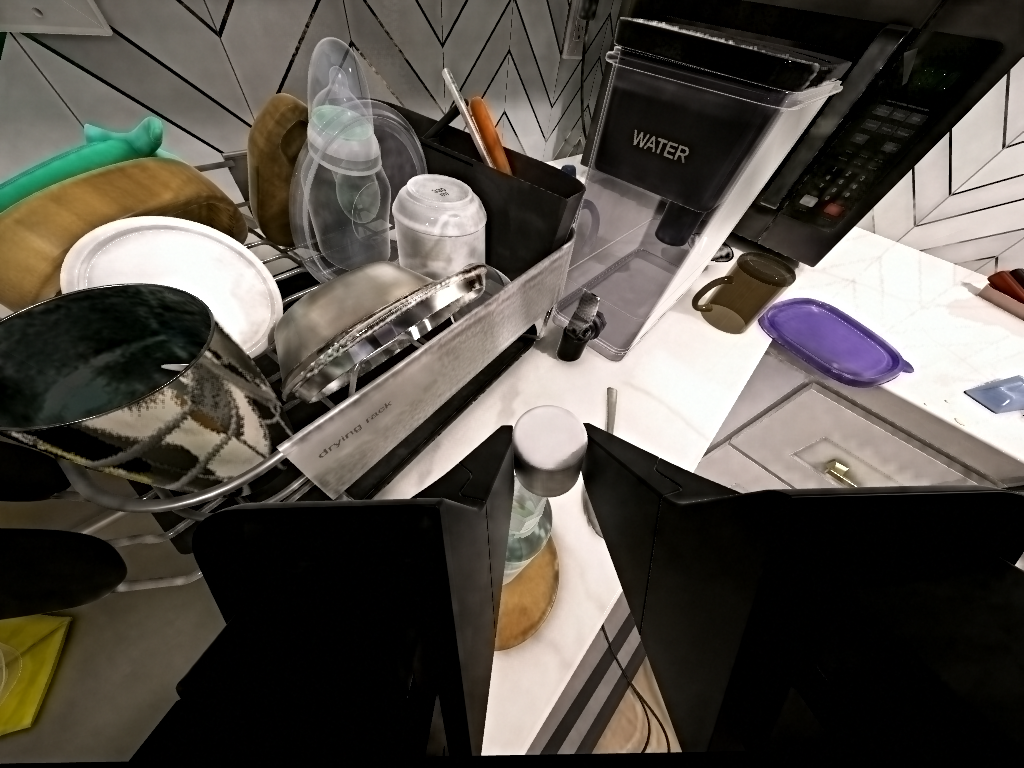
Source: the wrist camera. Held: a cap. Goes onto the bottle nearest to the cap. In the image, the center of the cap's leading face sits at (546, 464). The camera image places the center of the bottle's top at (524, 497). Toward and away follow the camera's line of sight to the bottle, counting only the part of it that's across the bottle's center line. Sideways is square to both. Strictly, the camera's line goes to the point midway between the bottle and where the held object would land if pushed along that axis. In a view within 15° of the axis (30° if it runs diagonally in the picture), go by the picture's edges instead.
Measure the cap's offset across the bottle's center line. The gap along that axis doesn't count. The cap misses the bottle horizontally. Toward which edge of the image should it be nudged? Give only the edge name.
left
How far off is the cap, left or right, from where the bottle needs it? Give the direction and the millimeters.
1.8 mm right
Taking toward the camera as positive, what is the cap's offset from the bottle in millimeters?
-7.2 mm
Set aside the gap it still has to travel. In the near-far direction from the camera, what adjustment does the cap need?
Move it nearer the camera.
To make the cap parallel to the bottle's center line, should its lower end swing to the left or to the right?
Left
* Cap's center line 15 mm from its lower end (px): (548, 444)
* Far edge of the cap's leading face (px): (559, 438)
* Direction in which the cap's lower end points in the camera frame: [0.05, 0.63, 0.77]
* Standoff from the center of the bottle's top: 18.9 mm
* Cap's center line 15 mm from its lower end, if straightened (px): (557, 445)
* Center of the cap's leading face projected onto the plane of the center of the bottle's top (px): (536, 483)
